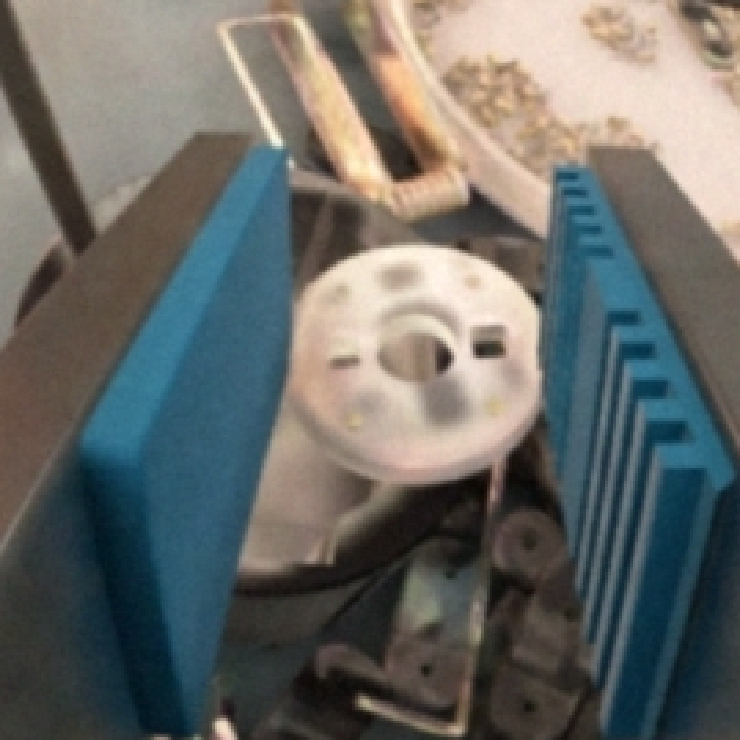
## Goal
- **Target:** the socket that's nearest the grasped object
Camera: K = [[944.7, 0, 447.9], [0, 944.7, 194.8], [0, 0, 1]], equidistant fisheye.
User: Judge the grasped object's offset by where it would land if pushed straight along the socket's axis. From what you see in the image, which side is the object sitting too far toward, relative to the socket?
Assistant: The right
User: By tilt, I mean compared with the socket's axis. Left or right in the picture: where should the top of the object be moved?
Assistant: Right
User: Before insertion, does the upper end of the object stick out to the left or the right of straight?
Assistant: left
